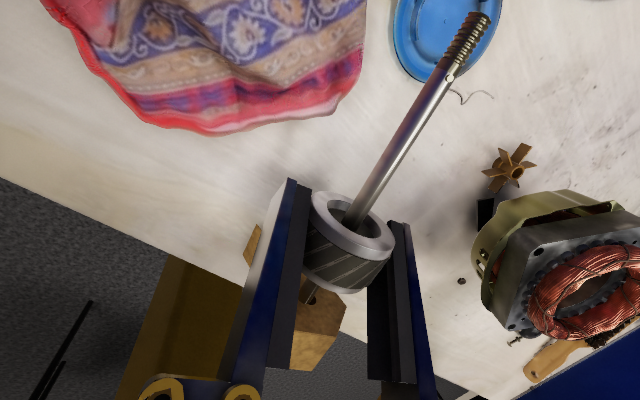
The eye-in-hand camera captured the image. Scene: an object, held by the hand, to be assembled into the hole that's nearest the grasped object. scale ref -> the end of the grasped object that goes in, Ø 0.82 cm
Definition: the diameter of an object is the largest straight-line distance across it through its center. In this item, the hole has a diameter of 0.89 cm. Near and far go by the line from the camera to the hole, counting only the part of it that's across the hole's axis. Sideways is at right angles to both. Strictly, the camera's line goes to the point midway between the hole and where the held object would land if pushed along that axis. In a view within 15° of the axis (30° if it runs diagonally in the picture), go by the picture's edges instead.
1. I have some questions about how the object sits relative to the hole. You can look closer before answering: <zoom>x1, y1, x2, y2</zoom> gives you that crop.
<zoom>260, 240, 360, 340</zoom>
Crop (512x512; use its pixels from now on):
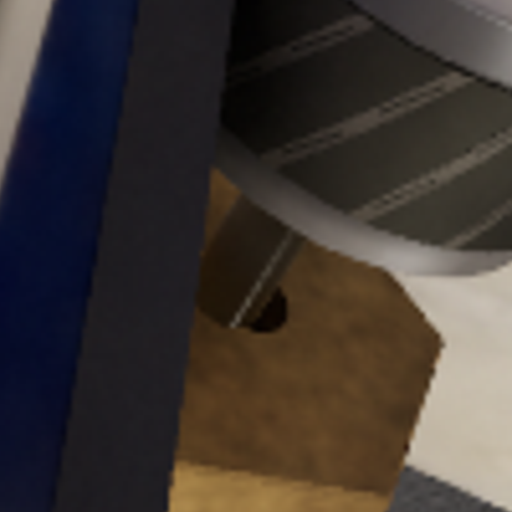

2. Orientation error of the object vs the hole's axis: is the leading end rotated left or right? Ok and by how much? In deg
0 deg

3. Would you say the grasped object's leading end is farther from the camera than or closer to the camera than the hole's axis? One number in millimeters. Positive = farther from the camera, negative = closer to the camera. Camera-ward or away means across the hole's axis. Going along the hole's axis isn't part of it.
-6

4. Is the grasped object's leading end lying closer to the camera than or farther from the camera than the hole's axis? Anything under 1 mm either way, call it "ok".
Closer
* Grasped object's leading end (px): (221, 298)
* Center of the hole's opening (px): (251, 298)
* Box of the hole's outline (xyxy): [213, 264, 288, 333]
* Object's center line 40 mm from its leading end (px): (405, 7)
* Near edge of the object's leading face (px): (206, 322)
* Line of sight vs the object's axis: 49 deg
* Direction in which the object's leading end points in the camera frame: [-0.45, 0.81, 0.38]
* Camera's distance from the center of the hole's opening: 15.8 cm
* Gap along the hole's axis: 3 mm
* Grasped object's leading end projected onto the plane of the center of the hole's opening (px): (209, 317)
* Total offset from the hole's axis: 6 mm
